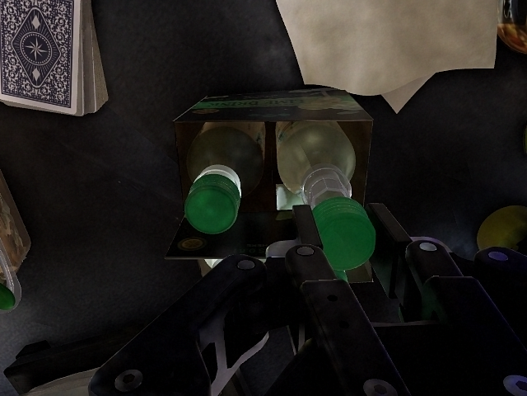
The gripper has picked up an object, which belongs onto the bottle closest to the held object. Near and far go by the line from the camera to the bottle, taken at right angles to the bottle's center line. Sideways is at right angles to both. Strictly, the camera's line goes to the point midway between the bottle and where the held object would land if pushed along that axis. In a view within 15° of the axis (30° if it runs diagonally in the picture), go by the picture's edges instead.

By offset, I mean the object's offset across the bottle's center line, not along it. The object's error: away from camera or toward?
Toward the camera.
